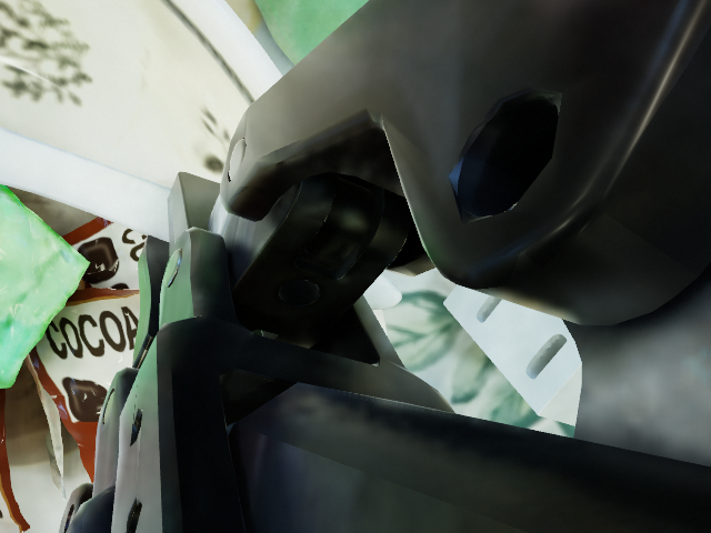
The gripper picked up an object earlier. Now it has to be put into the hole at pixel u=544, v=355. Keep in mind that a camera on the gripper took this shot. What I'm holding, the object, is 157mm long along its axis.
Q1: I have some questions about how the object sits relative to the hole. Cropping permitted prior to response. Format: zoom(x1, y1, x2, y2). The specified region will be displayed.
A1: zoom(300, 190, 600, 490)
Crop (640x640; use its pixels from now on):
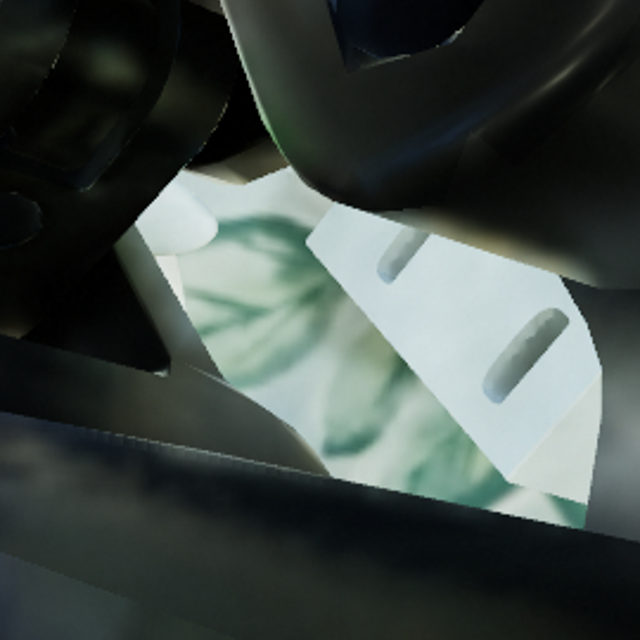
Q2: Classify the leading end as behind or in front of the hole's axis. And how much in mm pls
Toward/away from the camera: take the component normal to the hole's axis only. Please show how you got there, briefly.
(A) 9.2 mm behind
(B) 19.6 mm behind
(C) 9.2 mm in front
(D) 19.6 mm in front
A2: Leading end at [214, 233], hole at [522, 353]
Gap along the axis ≈ 48.4 mm
Pushed straight in, it lands at [466, 333]
Its miss has a component of 59.2 px away from the viewer
Scale that way ≈ 6.44 px/mm
Offset = 59.2 / 6.44 = 9.2 mm
=> A
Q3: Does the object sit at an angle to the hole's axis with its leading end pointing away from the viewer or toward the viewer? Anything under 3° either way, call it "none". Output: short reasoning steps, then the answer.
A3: Leading end at [214, 233]
10 mm back along its center line: [137, 206]
If it were straight, that would be at [149, 207]
The difference has a component of 14.2 px away from the viewer
At about 5.53 px/mm, that's 14.2 / 5.53 = 2.6 mm
Its tail end leans asin(2.6 / 10) = 15° that way, so its leading end points toward the viewer
=> Toward
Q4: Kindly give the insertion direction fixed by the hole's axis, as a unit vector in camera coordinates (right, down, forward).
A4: [0.75, 0.32, 0.58]
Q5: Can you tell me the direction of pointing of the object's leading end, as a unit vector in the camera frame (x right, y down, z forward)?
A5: [0.88, 0.32, 0.35]
